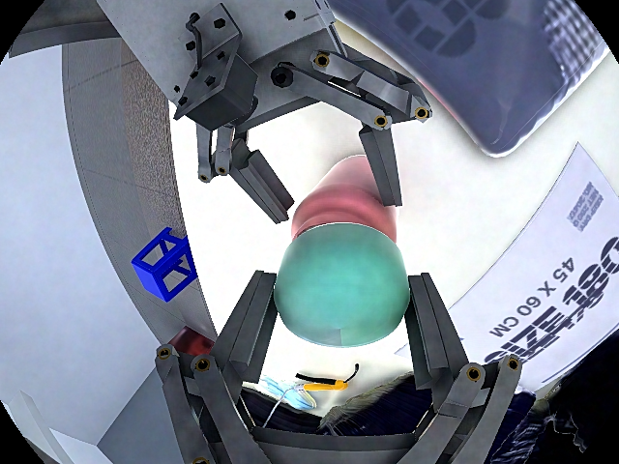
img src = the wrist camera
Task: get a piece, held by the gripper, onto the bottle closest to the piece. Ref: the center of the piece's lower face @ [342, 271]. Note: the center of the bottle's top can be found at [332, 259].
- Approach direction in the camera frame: [0.34, -0.52, 0.78]
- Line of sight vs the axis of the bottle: 41°
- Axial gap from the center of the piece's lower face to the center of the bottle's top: 10 mm
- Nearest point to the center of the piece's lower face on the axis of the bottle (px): [327, 268]
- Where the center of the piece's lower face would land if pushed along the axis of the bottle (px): [346, 261]
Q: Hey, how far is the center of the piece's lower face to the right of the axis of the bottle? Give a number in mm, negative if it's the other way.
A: +9
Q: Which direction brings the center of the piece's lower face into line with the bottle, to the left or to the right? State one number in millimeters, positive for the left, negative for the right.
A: +9
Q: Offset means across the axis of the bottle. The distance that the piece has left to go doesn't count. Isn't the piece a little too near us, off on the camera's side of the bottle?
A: Yes
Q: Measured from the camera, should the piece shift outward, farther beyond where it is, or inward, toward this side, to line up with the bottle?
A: Outward
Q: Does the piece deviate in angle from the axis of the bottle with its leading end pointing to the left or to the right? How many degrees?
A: 13° left
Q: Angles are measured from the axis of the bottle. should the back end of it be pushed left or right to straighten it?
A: left
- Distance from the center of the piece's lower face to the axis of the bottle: 9 mm
